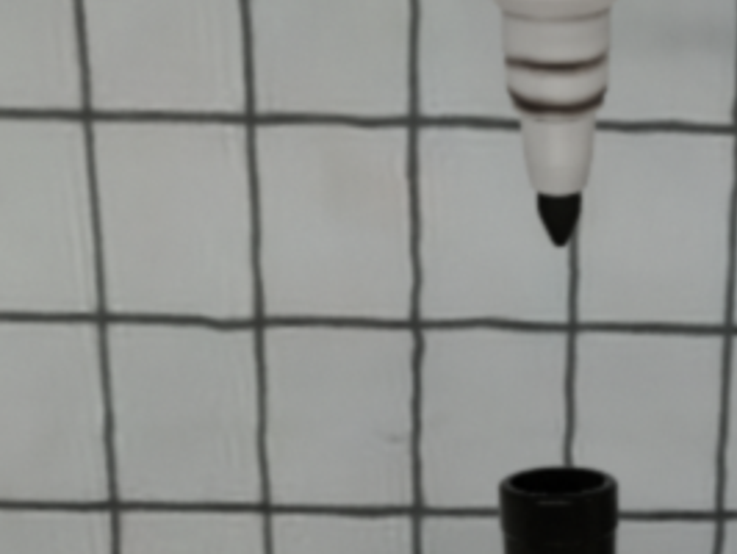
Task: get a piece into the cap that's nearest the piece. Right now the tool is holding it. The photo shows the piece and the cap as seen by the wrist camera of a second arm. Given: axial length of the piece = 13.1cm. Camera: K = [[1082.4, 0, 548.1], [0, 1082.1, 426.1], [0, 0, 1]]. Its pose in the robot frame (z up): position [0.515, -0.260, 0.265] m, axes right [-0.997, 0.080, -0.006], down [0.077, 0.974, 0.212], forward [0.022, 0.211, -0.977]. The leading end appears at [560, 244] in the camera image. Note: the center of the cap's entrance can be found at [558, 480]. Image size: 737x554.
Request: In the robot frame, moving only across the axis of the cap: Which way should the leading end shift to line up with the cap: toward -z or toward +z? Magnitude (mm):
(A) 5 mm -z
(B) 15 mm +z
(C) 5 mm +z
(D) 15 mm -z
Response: A
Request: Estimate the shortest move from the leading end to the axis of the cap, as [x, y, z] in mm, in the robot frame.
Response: [1.0, -0.1, -4.7]
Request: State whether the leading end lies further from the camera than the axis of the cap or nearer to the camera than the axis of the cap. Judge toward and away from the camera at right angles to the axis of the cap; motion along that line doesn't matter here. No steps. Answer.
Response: nearer
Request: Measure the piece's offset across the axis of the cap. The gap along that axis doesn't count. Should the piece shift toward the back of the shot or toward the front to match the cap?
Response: Toward the back
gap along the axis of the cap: 32 mm
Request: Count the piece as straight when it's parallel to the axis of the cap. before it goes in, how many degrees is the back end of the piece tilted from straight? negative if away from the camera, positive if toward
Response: +23°
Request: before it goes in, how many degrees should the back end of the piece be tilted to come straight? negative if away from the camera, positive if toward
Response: -23°
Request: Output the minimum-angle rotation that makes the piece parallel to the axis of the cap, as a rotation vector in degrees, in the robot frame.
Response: [23, -1, 0]
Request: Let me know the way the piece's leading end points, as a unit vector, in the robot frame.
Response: [0.05, 0.91, -0.41]
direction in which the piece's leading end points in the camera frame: [0.02, 0.80, 0.59]
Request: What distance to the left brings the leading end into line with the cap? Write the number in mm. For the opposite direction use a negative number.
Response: 1
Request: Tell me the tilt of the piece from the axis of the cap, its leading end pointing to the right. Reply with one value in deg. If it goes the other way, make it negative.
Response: 0
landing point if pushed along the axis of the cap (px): [565, 490]
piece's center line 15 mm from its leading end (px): [557, 127]
